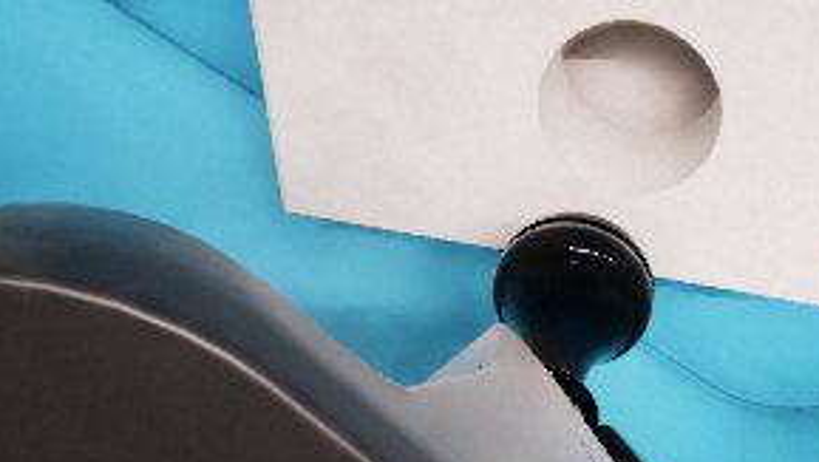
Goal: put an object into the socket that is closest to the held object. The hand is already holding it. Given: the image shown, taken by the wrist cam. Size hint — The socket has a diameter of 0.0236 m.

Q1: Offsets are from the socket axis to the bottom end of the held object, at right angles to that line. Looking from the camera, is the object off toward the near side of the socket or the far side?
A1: Far side
